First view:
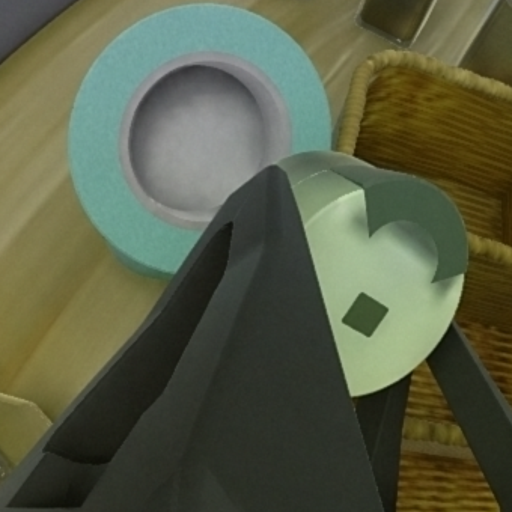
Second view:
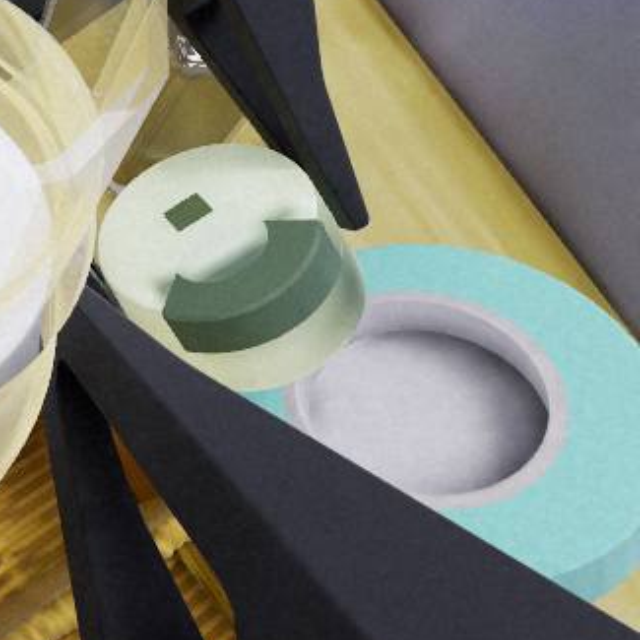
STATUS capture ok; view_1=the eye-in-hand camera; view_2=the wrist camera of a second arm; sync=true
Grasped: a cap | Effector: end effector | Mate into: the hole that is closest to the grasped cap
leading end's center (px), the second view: (240, 295)
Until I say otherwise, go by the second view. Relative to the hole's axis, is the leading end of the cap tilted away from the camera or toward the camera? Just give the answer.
toward
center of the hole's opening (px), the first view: (209, 142)
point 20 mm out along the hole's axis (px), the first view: (227, 146)
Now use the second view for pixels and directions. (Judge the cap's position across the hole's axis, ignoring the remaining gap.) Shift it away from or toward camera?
Toward
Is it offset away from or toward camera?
Away
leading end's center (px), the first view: (314, 252)
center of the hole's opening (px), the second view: (409, 390)
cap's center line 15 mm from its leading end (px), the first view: (343, 274)
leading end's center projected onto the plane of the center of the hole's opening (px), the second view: (300, 392)
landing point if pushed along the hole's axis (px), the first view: (239, 208)
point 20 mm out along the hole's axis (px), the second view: (395, 355)
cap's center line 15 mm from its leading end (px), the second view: (218, 258)
